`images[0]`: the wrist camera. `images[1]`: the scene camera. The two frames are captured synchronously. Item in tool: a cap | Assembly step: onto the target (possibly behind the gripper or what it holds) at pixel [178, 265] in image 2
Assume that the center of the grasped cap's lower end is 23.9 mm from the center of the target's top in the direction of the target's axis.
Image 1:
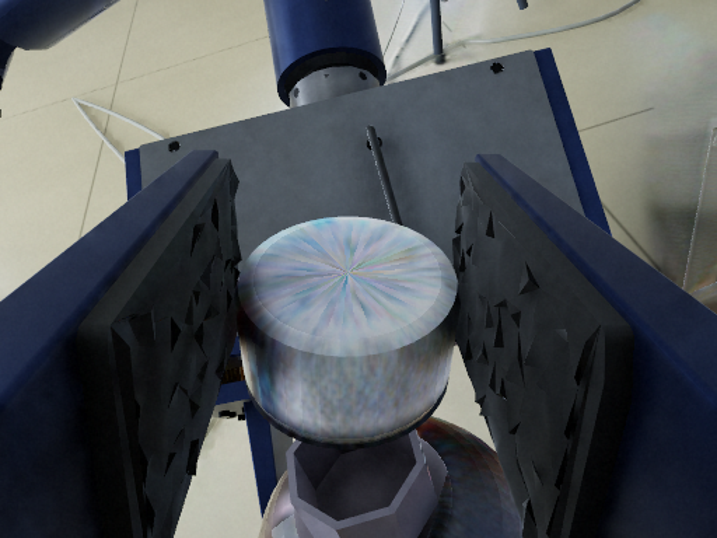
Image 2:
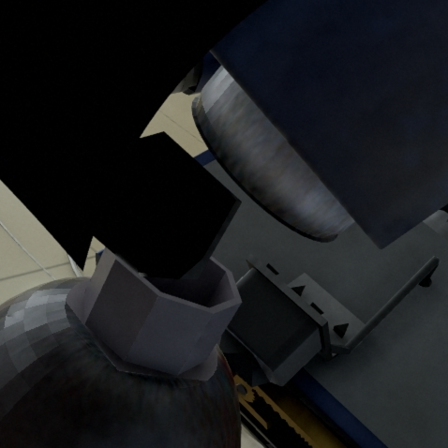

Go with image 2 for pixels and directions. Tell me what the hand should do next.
Swing the cap's rear end 14° left and 4° to the far side, pivoting on its lower end. Shift the cap 5 mm left. Then guide it straight on.
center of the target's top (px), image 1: [352, 457]
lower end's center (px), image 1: [347, 363]
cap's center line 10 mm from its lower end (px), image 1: [346, 316]
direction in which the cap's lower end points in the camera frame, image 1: [0.00, 0.78, 0.62]
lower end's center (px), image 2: [268, 166]
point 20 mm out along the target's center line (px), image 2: [230, 169]
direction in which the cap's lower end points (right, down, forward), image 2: [-0.62, 0.58, 0.54]
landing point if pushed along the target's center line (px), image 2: [202, 281]
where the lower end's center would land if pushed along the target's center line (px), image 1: [378, 443]
